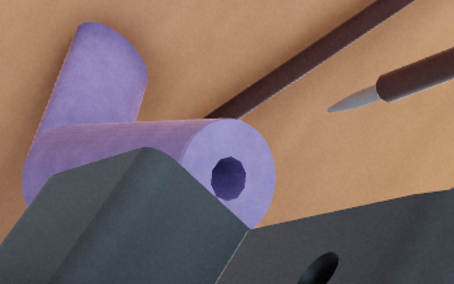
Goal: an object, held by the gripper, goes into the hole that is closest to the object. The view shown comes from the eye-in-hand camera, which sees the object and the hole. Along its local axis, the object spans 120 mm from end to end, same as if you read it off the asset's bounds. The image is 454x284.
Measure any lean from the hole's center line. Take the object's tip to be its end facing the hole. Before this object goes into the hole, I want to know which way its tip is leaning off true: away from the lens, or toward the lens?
Toward the lens
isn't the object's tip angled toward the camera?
yes
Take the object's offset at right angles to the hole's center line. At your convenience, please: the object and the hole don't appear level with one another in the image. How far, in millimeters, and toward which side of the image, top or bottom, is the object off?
Toward the top, 9.1 mm
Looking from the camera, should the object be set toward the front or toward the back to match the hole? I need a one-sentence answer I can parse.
It should be set toward the front.
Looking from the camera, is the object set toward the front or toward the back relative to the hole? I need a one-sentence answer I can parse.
It is set toward the back.
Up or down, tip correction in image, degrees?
Up 13°
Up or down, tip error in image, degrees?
Down 13°
